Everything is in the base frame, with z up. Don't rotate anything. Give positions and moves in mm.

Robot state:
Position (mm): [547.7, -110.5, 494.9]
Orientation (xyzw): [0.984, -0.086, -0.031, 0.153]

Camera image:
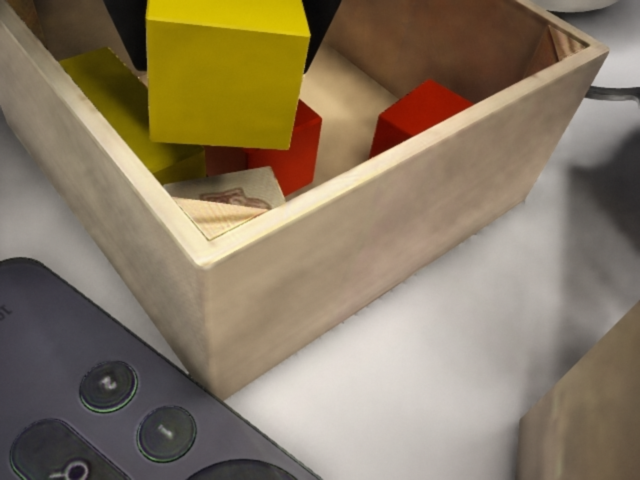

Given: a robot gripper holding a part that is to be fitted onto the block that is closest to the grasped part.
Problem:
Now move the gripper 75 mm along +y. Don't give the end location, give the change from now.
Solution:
[0.0, 75.0, 0.0]

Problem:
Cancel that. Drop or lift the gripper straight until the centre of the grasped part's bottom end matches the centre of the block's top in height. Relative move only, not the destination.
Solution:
[0.0, 0.0, -25.5]
